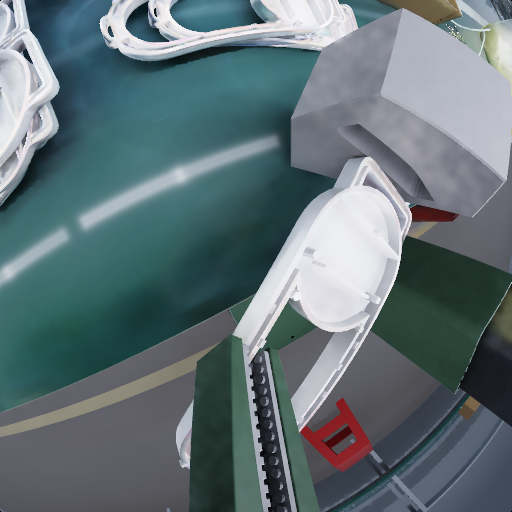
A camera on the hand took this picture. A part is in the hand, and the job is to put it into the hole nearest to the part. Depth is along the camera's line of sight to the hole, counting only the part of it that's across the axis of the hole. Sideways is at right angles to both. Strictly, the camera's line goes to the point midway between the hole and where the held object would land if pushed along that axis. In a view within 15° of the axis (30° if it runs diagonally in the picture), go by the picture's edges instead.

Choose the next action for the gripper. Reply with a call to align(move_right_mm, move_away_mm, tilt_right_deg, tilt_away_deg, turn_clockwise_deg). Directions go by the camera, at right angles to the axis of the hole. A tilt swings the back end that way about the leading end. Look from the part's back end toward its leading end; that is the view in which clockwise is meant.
align(1.7, -11.4, 3, 12, 0)
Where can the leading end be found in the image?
(385, 186)
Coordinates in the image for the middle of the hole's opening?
(395, 168)
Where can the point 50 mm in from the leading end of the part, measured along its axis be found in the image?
(341, 280)
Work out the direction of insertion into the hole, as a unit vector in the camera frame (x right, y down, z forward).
[0.38, -0.91, -0.15]
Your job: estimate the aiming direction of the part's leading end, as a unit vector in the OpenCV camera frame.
[0.49, -0.87, 0.03]
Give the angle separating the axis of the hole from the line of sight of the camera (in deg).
68 degrees
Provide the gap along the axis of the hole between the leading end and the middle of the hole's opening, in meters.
0.0064 m
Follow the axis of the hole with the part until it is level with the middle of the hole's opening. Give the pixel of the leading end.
(389, 174)
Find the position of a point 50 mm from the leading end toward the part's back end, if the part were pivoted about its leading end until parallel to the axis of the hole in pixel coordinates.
(346, 283)
